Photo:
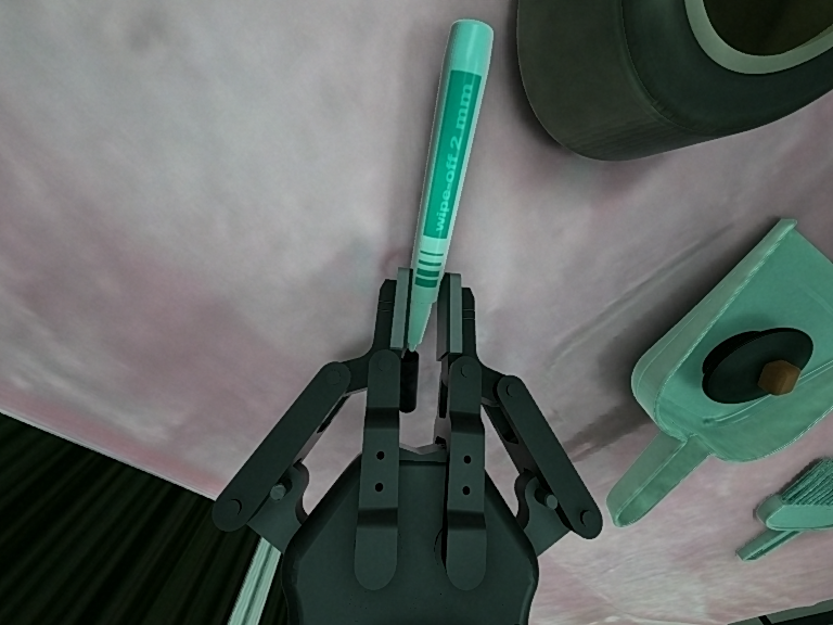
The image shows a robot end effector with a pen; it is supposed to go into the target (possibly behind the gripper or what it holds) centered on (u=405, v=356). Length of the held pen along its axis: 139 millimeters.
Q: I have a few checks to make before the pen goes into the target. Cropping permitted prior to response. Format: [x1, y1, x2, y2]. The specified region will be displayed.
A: [350, 280, 460, 390]
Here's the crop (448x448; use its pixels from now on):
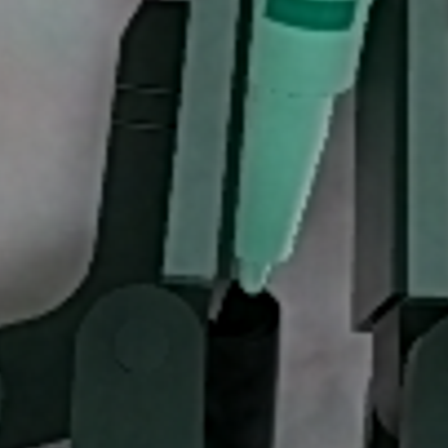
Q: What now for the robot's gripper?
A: Tilt the pen's tail end 9° left and 3° away from the camera, pivoting on its leading end. Move the pen 0.0034 m left and 0.0035 m away from the camera. Then push it straight in.
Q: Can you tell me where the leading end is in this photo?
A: [250, 289]
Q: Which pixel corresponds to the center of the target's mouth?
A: [227, 311]
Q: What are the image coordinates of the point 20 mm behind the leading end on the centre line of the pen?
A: [272, 174]
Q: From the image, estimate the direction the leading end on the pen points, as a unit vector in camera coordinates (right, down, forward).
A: [-0.16, 0.85, 0.51]
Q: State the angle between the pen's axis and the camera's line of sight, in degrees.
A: 51°
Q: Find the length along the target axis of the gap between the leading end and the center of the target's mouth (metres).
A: 0.0066 m
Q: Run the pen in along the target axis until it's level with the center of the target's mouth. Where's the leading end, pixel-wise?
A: [250, 325]
